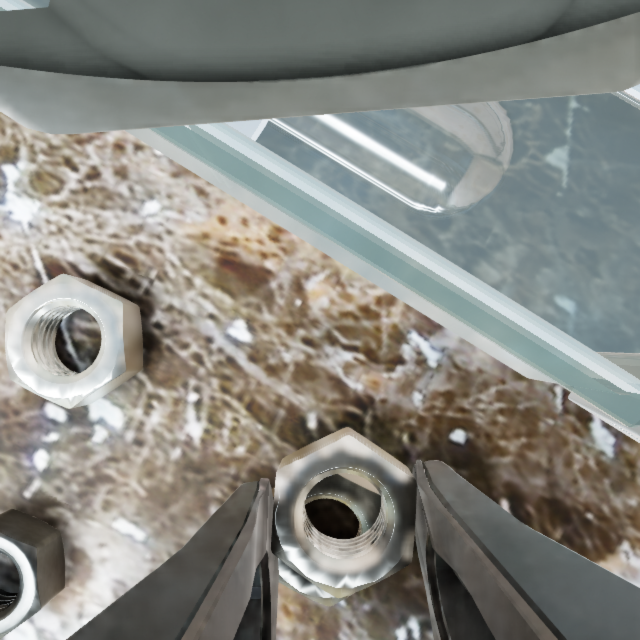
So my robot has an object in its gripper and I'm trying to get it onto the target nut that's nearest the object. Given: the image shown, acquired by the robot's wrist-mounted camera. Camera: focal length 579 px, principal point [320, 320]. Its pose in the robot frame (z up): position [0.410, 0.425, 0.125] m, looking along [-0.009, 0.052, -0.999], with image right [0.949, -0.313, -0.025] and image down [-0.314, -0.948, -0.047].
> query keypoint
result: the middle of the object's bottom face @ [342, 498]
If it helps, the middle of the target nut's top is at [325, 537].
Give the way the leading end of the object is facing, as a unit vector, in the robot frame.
[0.00, 0.00, -1.00]

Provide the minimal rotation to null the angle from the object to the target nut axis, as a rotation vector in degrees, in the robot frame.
[0, 0, 0]

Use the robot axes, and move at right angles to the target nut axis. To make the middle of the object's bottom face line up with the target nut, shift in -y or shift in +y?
-y

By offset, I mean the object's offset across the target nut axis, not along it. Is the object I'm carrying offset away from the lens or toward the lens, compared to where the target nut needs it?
It's offset toward the lens.

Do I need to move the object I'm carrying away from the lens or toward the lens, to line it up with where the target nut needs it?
I need to move it away from the lens.

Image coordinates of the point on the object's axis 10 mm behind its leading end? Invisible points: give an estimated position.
[343, 514]

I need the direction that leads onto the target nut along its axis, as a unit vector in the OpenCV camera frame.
[0.02, 0.05, 1.00]

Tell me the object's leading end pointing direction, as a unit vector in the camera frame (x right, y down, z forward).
[0.02, 0.04, 1.00]

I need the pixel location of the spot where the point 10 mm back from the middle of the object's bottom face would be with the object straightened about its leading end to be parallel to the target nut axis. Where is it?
[343, 514]

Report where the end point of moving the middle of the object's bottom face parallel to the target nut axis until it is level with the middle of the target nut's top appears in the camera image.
[342, 494]
